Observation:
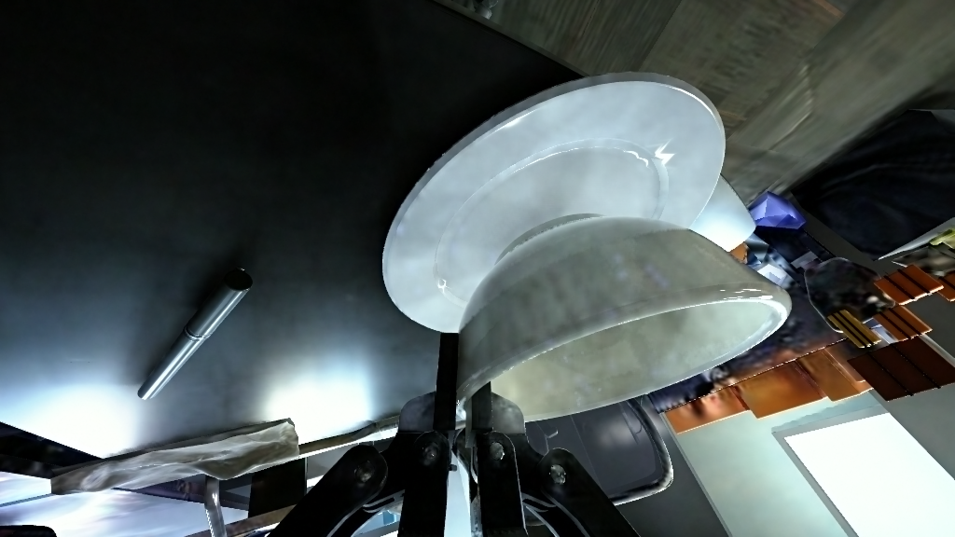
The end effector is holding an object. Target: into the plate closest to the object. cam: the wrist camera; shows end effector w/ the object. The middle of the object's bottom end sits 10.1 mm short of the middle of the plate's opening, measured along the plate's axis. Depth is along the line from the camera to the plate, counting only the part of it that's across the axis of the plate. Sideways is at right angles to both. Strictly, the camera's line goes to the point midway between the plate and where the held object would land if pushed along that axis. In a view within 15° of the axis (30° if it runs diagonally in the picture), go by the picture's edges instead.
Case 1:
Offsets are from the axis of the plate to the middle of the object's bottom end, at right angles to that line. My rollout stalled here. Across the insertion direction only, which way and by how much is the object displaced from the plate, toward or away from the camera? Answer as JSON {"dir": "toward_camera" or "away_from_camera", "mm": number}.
{"dir": "toward_camera", "mm": 10}
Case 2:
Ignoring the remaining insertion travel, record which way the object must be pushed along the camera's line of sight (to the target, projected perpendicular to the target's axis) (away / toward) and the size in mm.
Away, 10 mm
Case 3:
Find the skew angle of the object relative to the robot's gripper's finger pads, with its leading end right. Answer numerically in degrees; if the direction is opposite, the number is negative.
-11
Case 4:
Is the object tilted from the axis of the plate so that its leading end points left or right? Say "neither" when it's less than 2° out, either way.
Right
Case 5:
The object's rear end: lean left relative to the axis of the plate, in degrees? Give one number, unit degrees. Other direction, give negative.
+4
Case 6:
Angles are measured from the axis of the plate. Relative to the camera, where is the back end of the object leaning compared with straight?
Toward the camera
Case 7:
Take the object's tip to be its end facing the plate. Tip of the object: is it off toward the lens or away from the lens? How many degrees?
Away from the lens, 3°
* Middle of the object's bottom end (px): [557, 262]
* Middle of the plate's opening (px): [554, 256]
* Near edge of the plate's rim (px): [491, 139]
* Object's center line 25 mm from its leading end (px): [574, 302]
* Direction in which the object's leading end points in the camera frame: [-0.19, -0.79, 0.58]
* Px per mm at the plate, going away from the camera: 0.9
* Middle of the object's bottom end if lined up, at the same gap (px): [561, 270]
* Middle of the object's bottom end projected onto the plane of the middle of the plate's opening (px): [549, 248]
